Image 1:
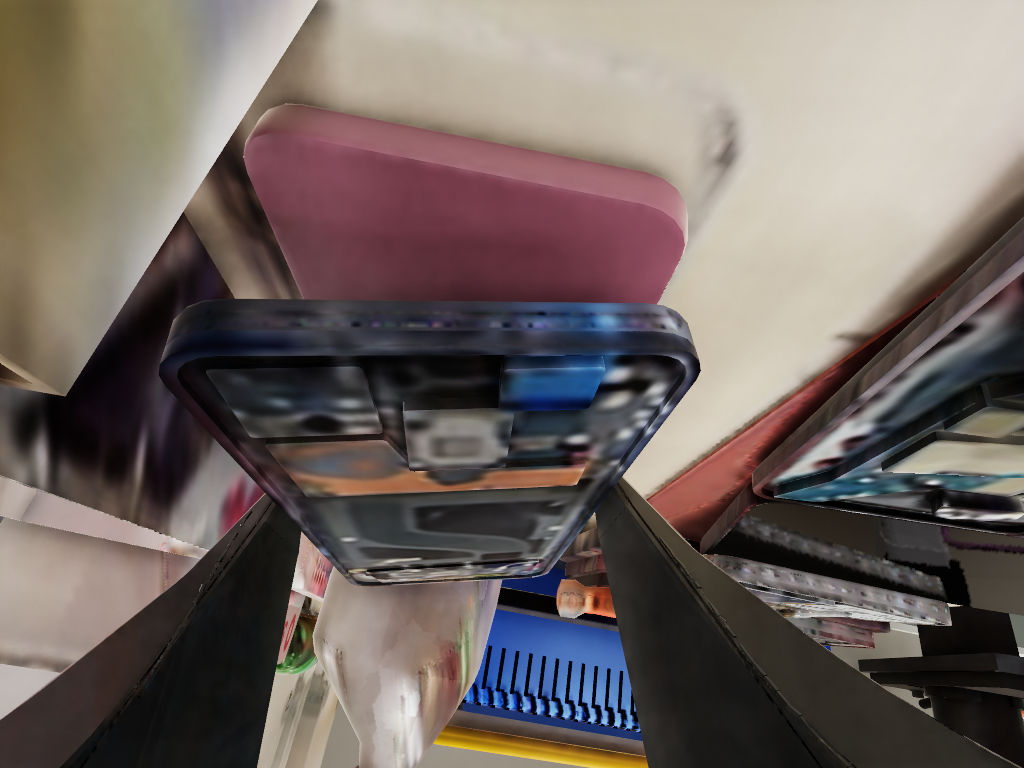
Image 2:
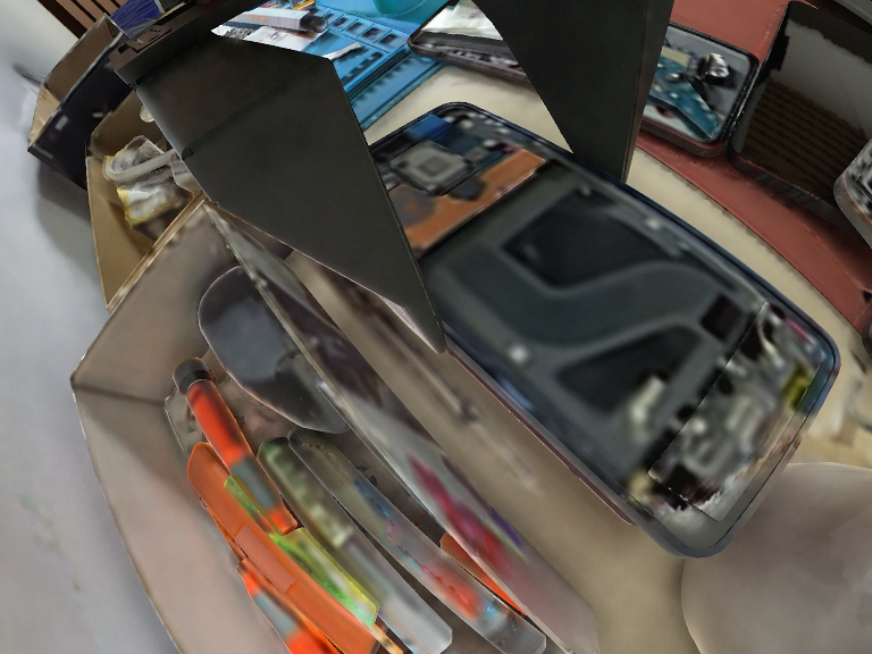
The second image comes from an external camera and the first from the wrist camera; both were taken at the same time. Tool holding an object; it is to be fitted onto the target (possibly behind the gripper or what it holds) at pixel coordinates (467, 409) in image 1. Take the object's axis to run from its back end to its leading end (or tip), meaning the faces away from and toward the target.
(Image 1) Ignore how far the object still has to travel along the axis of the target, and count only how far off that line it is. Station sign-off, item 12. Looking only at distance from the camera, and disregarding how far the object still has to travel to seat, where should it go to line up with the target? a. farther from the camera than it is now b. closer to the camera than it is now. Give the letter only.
b
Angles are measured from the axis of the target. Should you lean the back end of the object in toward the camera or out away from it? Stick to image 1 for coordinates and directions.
away
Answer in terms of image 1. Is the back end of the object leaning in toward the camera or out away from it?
toward
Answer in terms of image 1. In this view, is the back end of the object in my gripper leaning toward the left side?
No
